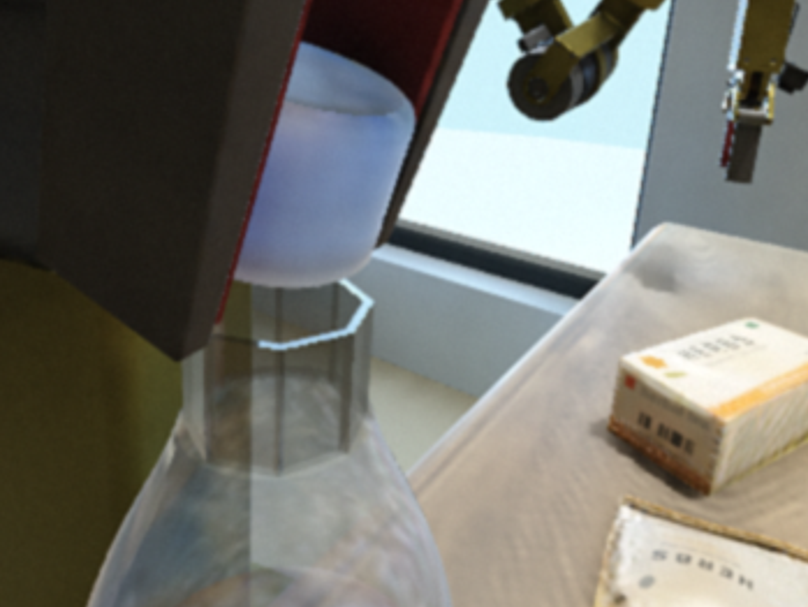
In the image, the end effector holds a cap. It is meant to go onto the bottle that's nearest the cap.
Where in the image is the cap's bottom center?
(260, 222)
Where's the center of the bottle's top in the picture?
(279, 302)
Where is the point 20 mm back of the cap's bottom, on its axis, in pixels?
(297, 88)
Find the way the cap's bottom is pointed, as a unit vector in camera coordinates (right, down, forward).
[-0.33, 0.86, 0.40]
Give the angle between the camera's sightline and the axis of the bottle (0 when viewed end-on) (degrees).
65°
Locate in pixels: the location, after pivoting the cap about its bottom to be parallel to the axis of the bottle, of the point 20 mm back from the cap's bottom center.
(262, 75)
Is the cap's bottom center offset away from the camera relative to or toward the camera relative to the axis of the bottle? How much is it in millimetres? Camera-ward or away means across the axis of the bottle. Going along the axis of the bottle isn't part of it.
Away, 2 mm
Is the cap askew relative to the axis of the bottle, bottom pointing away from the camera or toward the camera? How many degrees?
Away, 12°
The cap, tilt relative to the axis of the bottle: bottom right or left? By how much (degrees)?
Left, 13°
